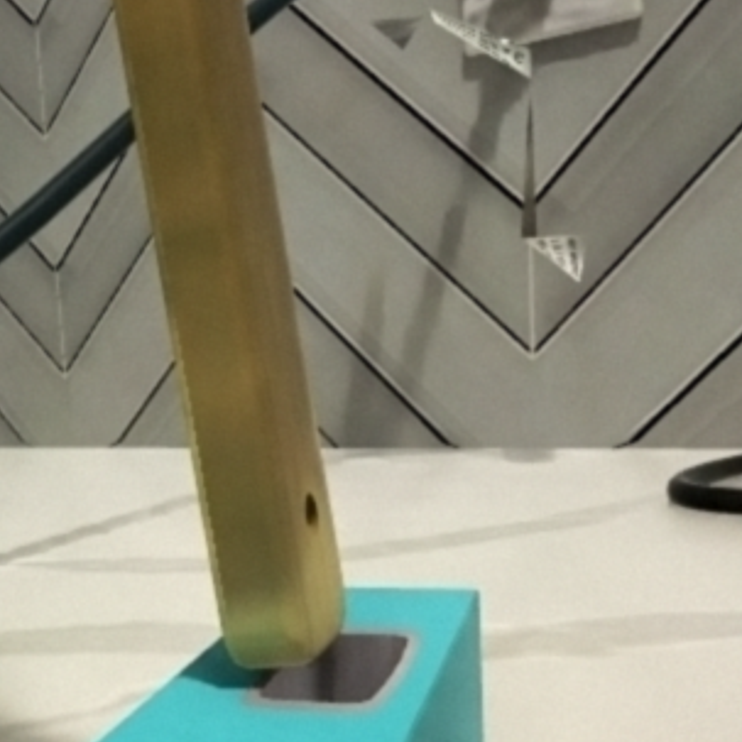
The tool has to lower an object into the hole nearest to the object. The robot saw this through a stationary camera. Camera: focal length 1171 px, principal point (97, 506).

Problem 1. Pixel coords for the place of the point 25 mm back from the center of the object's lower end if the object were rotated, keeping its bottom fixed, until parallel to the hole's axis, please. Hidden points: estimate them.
(284, 416)

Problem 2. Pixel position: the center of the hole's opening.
(340, 664)

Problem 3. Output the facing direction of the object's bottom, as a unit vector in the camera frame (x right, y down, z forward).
[0.17, 0.98, 0.08]

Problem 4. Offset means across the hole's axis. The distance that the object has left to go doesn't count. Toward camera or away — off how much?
1.5 mm away from the camera.

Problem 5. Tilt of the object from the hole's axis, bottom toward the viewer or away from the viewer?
Toward

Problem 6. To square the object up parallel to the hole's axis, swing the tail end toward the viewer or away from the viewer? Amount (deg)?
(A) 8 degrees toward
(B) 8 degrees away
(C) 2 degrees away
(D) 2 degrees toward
D

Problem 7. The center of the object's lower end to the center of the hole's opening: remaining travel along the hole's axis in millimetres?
1.3 mm

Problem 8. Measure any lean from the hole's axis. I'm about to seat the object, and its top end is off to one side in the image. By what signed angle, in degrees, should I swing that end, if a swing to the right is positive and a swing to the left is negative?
6°

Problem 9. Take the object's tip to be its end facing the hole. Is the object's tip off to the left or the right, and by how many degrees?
The right, 6°

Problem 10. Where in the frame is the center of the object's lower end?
(296, 650)

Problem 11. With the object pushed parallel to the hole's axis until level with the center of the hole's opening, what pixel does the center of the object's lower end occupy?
(297, 661)

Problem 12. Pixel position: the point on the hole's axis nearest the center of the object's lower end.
(340, 653)

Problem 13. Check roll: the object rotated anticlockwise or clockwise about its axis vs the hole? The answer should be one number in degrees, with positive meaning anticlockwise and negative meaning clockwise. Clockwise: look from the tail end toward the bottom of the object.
0

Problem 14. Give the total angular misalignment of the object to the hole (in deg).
7
